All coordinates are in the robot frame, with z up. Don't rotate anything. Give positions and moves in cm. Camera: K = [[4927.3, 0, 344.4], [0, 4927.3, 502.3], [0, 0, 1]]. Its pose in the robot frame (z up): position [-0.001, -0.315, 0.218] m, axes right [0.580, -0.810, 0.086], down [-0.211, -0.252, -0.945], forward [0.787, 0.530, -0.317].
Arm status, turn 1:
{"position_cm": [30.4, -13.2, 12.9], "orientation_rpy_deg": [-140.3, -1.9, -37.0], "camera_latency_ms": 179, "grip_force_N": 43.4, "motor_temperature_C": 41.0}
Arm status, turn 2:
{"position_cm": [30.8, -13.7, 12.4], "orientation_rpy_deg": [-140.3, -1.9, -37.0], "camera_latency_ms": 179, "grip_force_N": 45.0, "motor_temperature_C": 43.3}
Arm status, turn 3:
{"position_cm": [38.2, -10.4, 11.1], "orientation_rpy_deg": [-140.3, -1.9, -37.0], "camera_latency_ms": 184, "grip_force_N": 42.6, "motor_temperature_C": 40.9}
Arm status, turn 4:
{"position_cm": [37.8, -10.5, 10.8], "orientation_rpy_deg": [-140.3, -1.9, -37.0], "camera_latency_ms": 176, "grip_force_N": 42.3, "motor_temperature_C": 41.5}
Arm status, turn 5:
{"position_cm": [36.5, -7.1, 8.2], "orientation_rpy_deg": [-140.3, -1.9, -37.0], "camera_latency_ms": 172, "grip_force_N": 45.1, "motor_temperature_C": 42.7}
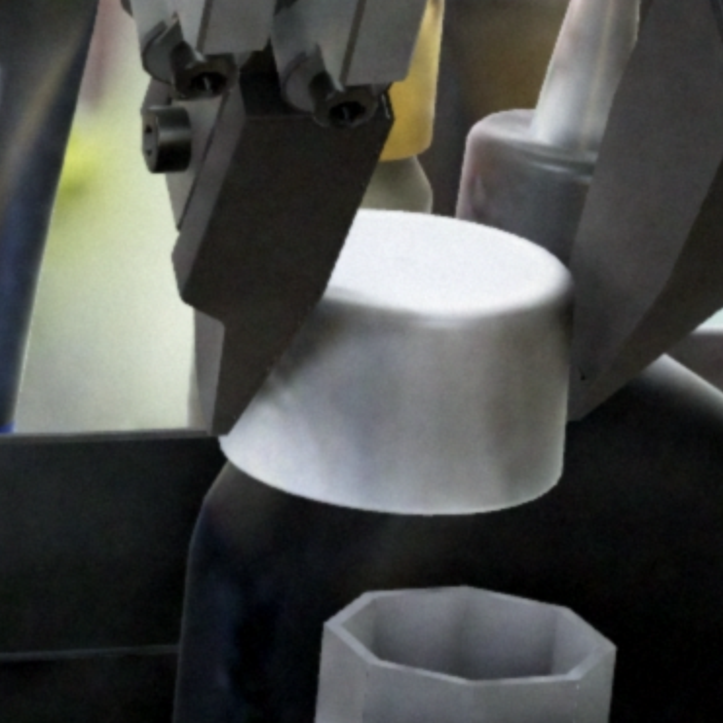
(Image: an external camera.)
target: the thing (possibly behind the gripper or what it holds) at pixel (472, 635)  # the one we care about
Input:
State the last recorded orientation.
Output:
[-140.3, -1.9, -37.0]
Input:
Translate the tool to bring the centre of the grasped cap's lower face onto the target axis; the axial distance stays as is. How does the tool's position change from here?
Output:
[0.5, -0.7, 0.0]
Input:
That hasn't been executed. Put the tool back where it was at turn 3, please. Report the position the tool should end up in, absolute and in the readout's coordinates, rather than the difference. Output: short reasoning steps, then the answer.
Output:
Now at [36.5, -7.1, 8.2]
Move by [1.7, -3.3, 2.9]
x: 36.5 + 1.7 = 38.2
y: -7.1 - 3.3 = -10.4
z: 8.2 + 2.9 = 11.1
So: [38.2, -10.4, 11.1]
